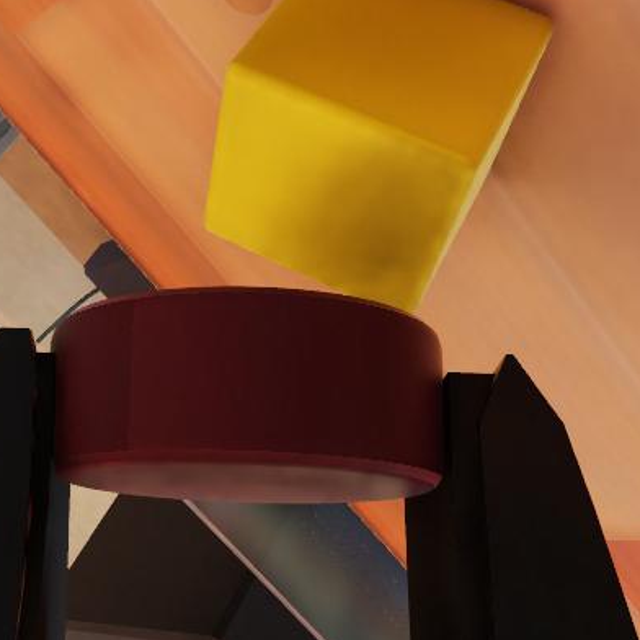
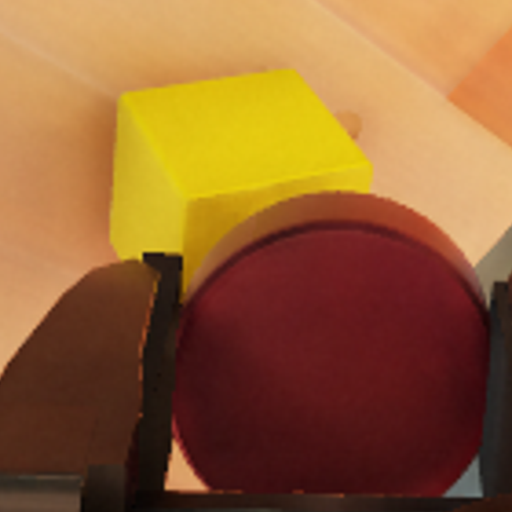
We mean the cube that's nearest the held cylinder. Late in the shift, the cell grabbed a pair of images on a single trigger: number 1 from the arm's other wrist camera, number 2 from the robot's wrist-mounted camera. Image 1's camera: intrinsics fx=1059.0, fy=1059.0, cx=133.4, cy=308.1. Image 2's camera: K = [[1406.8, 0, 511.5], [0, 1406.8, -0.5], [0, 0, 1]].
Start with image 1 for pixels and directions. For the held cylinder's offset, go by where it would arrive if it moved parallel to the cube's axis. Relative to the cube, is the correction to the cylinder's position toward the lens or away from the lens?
Toward the lens
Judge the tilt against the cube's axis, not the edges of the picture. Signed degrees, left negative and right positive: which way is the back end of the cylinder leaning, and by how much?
+31°
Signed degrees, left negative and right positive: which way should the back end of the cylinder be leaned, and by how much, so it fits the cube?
-31°
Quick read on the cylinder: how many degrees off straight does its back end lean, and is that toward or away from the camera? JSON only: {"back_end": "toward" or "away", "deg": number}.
{"back_end": "away", "deg": 17}
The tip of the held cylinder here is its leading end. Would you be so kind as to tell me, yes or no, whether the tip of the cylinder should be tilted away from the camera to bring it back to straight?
Yes
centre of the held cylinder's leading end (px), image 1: (242, 335)
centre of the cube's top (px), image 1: (320, 203)
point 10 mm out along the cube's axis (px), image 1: (284, 259)
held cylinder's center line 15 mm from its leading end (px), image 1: (240, 471)
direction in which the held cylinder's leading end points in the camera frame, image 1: [0.04, -0.96, 0.26]
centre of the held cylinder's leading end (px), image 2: (335, 337)
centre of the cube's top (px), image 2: (275, 262)
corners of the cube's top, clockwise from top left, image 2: (187, 201), (377, 165), (351, 315), (171, 360)
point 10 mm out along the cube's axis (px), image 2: (303, 305)
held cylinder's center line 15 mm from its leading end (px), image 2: (334, 381)
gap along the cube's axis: 20 mm
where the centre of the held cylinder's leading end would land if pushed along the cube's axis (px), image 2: (276, 248)
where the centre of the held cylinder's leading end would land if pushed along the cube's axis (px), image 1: (317, 218)
